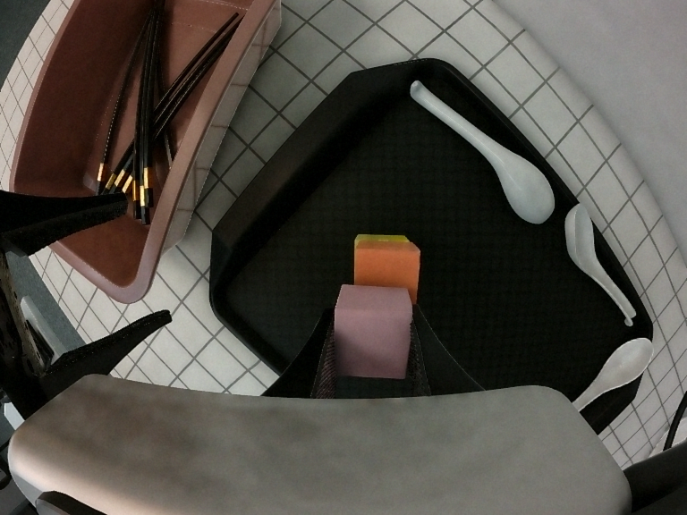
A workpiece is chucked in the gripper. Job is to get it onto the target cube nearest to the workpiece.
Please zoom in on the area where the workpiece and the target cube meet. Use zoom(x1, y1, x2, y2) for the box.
zoom(260, 170, 490, 400)
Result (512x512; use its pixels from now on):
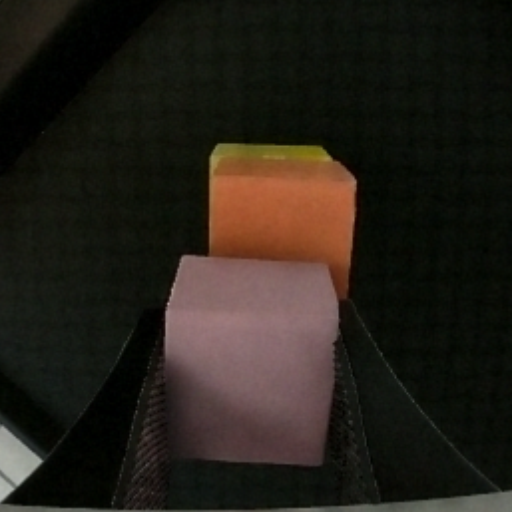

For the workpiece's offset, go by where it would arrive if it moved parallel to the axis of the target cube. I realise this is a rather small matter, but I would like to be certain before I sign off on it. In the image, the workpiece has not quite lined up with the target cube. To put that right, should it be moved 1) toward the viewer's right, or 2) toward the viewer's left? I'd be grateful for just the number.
1

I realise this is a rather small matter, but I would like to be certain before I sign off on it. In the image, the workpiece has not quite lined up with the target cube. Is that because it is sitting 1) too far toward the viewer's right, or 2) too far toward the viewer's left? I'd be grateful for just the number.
2

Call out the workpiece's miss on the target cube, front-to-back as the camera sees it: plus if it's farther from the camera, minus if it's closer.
+17.9 mm

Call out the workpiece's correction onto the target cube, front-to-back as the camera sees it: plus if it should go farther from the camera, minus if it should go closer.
-17.9 mm

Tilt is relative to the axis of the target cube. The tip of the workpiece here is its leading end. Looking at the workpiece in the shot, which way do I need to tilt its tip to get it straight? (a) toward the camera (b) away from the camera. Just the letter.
b

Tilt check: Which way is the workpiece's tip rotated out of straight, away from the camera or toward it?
The tip is rotated 3.9° toward the camera.

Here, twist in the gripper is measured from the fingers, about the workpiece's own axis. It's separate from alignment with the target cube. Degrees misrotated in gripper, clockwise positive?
+6.3°

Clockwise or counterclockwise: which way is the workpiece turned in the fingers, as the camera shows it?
clockwise
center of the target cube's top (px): [281, 248]
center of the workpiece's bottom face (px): [249, 325]
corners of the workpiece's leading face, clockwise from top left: [181, 254], [327, 262], [313, 391], [176, 382]
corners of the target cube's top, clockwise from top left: [210, 174], [357, 178], [348, 319], [207, 315]
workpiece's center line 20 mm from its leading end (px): [249, 362]
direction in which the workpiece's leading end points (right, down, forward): [0.09, -0.23, 0.97]
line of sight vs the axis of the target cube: 13.8°

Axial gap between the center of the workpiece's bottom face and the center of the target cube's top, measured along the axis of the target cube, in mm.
Can't tell exactly from nearly end-on: about 0 to 7 mm. A look from the side would settle it.
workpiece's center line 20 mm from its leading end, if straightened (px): [248, 356]
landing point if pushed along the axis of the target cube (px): [250, 320]
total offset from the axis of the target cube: 19.5 mm
